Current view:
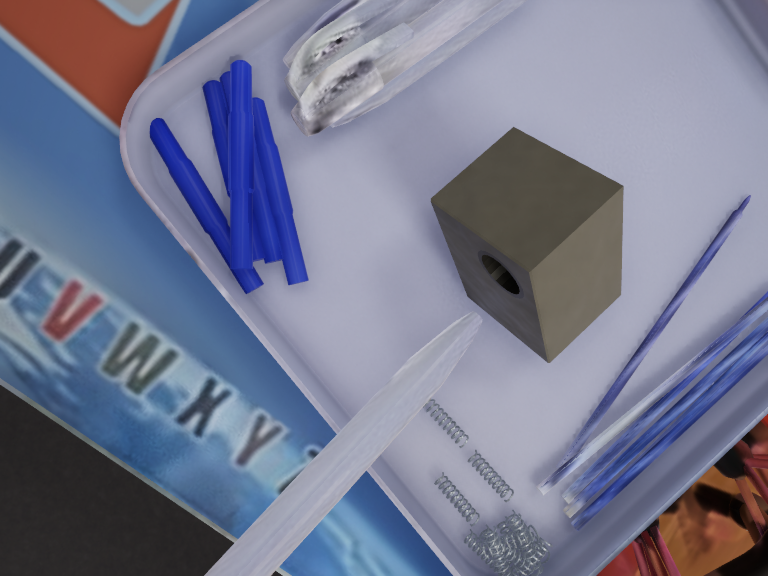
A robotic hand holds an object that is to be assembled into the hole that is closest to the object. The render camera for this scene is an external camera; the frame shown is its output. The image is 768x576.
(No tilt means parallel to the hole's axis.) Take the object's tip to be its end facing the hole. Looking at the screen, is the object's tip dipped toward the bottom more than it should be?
No
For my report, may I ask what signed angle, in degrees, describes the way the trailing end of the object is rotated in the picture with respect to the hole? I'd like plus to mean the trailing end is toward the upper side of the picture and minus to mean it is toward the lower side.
-4.4°
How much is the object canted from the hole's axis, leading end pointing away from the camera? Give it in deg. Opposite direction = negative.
+4.7
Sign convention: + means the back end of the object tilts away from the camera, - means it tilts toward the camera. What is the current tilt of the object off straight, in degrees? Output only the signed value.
-4.7
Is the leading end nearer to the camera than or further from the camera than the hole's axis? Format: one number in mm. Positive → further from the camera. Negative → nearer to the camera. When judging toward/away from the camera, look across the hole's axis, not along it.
-3.4
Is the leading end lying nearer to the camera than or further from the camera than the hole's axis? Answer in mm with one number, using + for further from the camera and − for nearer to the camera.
-3.4
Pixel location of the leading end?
(477, 316)
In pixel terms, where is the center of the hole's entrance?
(500, 274)
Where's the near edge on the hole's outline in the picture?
(506, 268)
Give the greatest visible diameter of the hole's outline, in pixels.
52
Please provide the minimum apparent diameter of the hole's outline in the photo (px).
15
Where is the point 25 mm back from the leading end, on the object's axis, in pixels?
(404, 394)
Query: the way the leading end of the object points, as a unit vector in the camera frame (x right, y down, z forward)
[0.69, -0.69, 0.23]
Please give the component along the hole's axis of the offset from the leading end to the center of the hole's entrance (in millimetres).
11.9
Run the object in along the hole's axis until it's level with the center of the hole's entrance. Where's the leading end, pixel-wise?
(513, 282)
